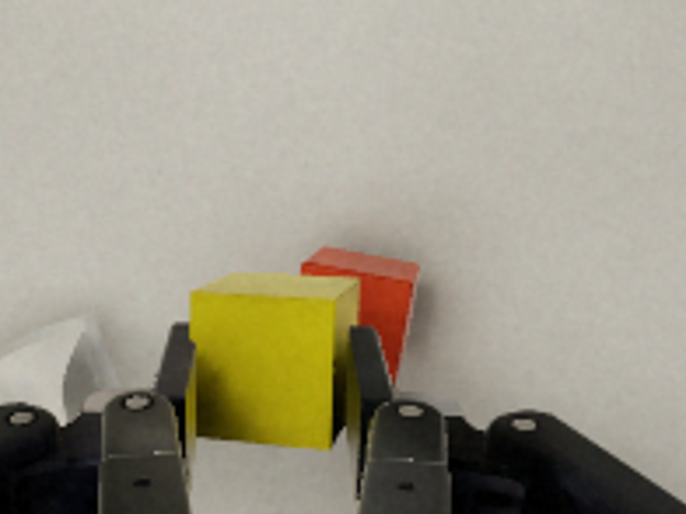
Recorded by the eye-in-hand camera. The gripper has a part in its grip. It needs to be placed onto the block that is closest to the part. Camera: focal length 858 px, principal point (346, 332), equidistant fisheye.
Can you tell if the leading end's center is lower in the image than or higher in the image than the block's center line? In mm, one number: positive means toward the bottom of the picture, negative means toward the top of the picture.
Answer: -3.5

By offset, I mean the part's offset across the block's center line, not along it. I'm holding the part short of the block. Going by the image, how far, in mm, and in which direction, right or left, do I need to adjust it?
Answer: 7.3 mm, right

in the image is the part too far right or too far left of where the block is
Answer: too far left

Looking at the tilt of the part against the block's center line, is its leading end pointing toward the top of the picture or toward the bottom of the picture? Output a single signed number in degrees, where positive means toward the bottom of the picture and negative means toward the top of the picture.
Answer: 2

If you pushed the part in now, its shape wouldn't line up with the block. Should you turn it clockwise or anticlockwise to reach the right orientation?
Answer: Turn it clockwise.

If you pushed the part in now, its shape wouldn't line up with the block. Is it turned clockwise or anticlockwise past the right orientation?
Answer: It's turned anticlockwise past it.
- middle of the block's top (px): (347, 326)
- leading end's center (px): (294, 340)
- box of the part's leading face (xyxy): [232, 271, 359, 408]
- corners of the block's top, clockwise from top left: (300, 260), (413, 282), (393, 390), (284, 367)
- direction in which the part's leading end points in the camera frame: [0.17, -0.20, 0.97]
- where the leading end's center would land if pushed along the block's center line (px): (319, 312)
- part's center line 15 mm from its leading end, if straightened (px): (278, 357)
